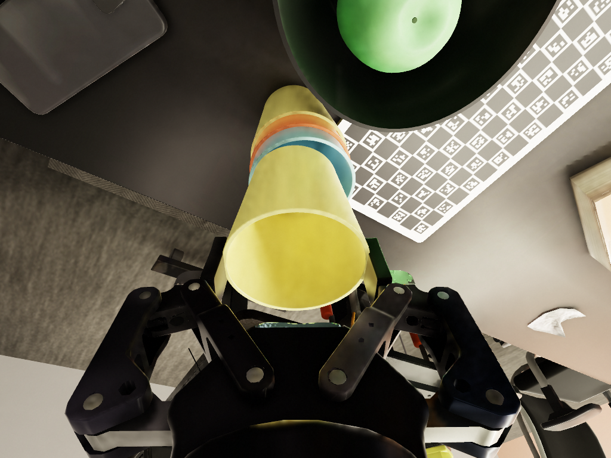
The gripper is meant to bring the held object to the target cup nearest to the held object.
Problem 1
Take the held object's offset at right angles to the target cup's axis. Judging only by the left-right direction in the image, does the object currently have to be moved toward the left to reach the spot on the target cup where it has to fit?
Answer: No

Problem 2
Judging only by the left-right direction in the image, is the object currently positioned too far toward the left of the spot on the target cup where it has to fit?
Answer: Yes

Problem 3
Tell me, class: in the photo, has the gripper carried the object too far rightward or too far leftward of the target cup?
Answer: It has carried it too far leftward.

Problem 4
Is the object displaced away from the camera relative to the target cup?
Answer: No

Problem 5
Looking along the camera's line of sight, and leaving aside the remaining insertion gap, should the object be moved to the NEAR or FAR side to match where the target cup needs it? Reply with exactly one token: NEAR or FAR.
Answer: FAR

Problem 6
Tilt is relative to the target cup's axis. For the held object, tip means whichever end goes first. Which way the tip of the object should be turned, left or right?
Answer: It should be turned to the left.

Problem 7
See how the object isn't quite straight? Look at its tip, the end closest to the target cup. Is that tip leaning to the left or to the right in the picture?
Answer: Right

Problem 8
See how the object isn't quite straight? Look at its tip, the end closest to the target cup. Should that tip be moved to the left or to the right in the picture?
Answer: Left
